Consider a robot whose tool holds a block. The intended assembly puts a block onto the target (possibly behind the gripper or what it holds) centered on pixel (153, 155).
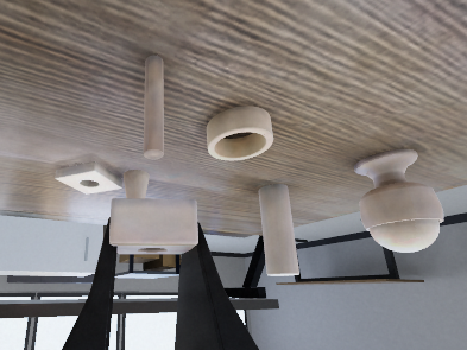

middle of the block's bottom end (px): (153, 209)
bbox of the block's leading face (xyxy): [110, 197, 198, 218]
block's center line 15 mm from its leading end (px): (153, 247)
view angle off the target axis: 62°
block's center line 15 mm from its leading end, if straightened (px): (152, 247)
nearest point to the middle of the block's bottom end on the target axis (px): (153, 210)
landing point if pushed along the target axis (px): (153, 154)
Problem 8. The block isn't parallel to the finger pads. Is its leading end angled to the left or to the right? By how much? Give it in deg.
left, 1°
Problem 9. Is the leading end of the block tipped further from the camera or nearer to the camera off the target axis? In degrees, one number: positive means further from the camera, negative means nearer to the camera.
-1
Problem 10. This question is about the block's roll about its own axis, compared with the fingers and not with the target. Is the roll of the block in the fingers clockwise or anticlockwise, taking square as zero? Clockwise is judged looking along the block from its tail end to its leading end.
anticlockwise
